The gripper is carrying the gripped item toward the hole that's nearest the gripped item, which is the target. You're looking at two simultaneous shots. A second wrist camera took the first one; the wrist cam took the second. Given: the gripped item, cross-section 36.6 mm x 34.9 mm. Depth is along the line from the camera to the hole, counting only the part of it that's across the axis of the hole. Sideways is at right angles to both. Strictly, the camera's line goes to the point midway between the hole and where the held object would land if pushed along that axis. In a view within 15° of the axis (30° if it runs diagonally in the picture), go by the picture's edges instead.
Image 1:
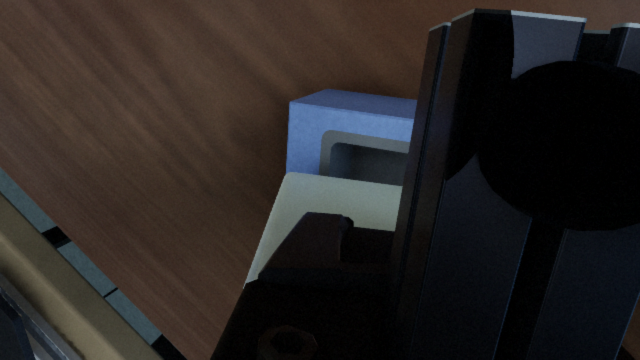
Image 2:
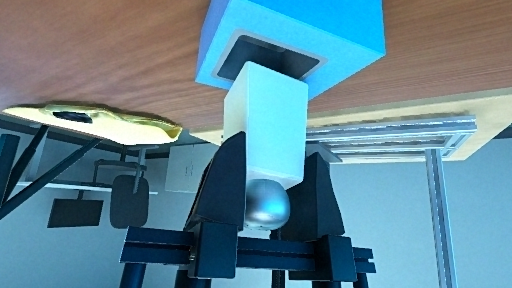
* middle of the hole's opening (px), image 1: (390, 221)
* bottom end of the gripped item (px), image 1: (339, 239)
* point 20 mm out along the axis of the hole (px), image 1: (377, 254)
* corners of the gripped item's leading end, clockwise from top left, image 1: (285, 169), (411, 186), (390, 304), (274, 287)
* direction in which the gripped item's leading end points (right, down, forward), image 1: [0.08, -0.25, 0.96]
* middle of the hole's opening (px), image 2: (264, 68)
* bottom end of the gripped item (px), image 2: (264, 91)
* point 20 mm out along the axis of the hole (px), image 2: (263, 105)
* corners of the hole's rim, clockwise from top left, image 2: (240, 33), (322, 60), (281, 92), (216, 75)
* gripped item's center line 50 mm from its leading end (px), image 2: (261, 174)
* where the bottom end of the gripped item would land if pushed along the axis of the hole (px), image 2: (264, 82)
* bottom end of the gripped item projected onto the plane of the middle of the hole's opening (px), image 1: (344, 230)
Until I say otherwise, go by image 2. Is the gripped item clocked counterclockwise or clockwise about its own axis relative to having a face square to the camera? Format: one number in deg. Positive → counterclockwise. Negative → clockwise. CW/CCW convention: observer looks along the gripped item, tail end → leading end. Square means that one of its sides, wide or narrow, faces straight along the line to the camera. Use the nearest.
-26
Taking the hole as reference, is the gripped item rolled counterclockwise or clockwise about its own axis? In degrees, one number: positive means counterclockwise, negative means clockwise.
-1
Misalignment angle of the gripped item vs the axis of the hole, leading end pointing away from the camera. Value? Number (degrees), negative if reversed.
15
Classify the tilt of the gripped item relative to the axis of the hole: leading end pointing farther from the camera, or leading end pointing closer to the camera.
farther
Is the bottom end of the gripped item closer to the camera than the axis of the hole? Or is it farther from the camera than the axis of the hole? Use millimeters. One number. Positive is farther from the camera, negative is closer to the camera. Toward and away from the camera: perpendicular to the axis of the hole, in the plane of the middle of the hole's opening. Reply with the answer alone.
14.4
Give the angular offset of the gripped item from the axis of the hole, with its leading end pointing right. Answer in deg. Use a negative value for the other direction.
-1
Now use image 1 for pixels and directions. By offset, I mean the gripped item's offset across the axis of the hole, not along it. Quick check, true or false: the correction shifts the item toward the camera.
True
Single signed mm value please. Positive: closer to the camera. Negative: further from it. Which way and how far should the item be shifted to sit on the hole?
9.9
